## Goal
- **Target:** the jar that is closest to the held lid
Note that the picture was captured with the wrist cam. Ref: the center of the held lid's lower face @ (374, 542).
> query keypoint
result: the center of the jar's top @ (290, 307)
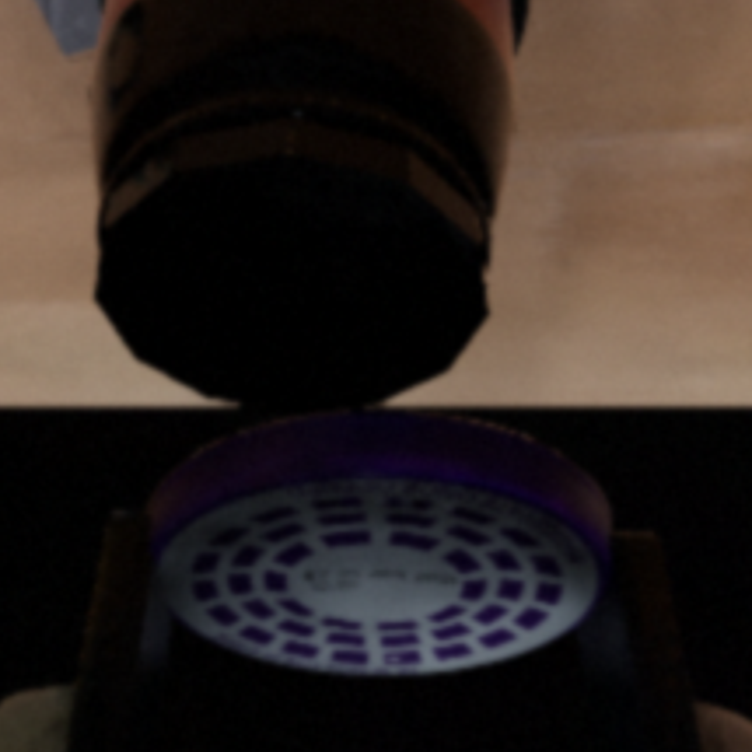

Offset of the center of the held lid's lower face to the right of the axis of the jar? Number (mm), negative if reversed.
14

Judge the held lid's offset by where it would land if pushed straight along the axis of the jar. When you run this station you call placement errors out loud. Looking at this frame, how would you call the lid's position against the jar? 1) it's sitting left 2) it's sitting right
2

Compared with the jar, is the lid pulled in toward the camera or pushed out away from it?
Pushed out

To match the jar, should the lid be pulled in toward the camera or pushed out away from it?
Pulled in

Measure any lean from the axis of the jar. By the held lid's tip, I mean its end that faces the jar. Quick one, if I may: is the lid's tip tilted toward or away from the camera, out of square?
Away

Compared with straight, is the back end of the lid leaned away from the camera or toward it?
Toward the camera
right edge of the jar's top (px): (488, 313)
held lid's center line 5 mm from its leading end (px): (374, 573)
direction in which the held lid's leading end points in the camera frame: [0.04, -0.86, 0.51]
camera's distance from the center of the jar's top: 15.0 cm
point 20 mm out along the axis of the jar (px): (284, 418)

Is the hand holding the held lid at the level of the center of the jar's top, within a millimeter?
no
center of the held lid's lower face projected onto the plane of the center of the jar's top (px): (376, 355)
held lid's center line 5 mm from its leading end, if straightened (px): (374, 574)
